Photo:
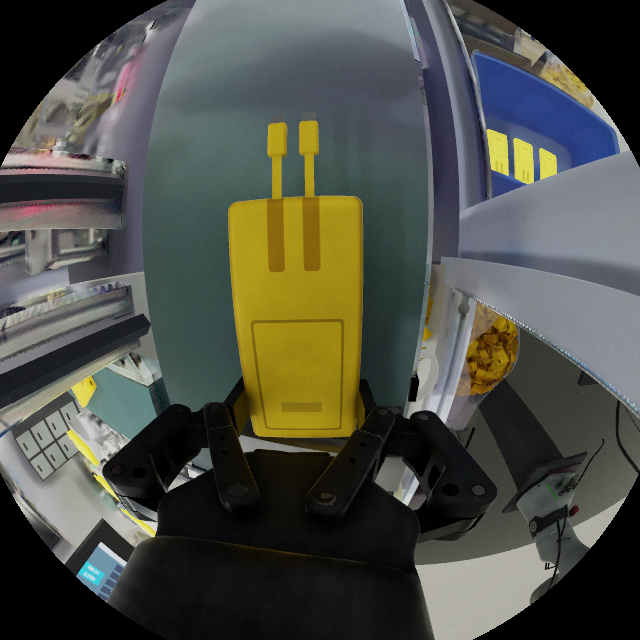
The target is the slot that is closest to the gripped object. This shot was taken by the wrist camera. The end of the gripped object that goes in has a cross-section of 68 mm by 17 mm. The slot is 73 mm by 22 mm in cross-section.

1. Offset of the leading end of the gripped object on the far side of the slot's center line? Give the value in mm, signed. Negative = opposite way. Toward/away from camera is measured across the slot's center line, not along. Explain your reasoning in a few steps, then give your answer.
Leading end at (304, 432), slot at (304, 430)
Gap along the axis ≈ 1.4 mm
Pushed straight in, it lands at (304, 433)
Its miss has a component of 3.6 px toward the camera
Scale that way ≈ 0.95 px/mm
Offset = 3.6 / 0.95 = 3.8 mm
So: -3.8
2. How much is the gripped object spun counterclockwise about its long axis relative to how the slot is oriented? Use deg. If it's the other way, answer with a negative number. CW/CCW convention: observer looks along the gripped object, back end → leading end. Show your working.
Across its leading end, its midline runs from (257, 430) to (352, 431)
Matched to the slot, that would run from (260, 424) to (352, 437)
So it's rolled about 12° counterclockwise
So: 12
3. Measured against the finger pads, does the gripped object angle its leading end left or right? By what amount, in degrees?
Right, 1 deg
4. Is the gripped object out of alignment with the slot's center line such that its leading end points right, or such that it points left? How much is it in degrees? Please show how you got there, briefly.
Leading end at (304, 432)
50 mm back along its center line: (300, 368)
If it were straight, that would be at (301, 368)
The difference has a component of 0.9 px left
At about 1.73 px/mm, that's 0.9 / 1.73 = 0.5 mm
Its back end leans asin(0.5 / 50) = 1° that way, so its leading end points right
So: Right, 1 deg
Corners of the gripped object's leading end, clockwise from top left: (259, 424), (351, 424), (354, 438), (255, 437)
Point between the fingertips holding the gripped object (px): (304, 387)
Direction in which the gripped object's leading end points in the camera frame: [0.02, 0.96, 0.28]
